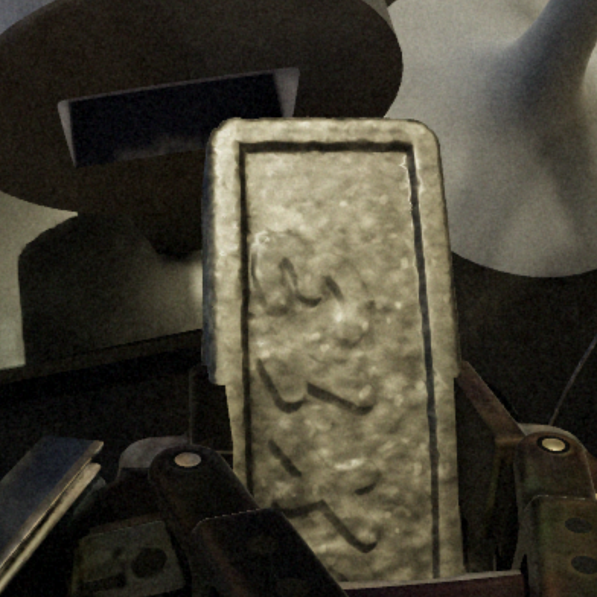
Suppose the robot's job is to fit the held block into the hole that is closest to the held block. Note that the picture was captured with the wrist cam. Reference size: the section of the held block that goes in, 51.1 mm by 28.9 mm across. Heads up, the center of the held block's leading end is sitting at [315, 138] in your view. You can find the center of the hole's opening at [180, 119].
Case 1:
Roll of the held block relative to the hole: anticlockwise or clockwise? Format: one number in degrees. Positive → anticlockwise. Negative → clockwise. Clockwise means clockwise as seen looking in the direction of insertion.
-1
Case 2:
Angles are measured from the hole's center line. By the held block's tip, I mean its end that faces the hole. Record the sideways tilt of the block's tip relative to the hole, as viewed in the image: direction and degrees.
Right, 8°
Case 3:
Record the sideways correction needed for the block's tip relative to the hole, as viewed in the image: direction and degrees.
Left, 8°
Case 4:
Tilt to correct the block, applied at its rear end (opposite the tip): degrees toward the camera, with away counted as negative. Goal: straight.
4°
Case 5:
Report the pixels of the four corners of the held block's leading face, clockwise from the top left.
[220, 110], [425, 114], [394, 163], [215, 161]
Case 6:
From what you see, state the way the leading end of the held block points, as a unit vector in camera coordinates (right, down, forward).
[-0.02, -0.98, 0.18]
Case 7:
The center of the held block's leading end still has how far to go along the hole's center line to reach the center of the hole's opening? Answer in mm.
11.9 mm
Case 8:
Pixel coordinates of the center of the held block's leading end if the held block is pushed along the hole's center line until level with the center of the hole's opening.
[304, 94]
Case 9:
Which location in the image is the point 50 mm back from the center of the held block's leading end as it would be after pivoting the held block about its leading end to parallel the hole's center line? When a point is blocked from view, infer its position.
[362, 349]
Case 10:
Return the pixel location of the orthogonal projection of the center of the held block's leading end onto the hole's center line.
[187, 163]
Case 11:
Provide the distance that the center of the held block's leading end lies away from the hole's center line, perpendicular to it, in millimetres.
29.6 mm
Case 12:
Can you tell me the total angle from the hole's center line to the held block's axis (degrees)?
9°
